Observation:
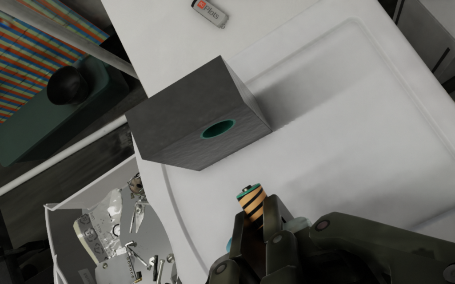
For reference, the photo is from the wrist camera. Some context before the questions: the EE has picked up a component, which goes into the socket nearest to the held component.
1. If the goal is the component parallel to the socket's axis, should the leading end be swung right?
yes
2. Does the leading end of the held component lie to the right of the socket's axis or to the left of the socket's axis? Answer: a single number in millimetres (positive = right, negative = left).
0.4
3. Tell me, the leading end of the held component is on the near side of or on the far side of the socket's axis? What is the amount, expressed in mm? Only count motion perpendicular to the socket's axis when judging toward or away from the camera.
far side, 4.7 mm
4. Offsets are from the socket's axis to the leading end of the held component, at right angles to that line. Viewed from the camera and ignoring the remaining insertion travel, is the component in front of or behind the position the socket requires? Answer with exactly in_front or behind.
behind
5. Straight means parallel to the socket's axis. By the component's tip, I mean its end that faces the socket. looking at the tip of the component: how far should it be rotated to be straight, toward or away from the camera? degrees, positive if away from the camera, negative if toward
+12°
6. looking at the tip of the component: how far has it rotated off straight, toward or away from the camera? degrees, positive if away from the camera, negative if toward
-12°
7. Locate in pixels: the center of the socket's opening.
(218, 129)
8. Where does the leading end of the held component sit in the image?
(246, 187)
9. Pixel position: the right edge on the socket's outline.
(233, 122)
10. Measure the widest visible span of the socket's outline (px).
34 px
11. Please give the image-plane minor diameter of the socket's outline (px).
11 px
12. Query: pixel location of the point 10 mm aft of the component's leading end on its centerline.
(256, 204)
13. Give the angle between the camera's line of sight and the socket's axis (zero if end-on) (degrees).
71°
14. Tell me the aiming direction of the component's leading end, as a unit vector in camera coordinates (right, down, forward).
[-0.51, -0.86, 0.08]
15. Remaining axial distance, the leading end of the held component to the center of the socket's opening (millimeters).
33.0 mm
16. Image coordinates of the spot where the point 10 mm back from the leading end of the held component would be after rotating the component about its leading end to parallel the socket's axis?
(254, 205)
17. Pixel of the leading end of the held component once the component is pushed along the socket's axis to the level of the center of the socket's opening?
(219, 131)
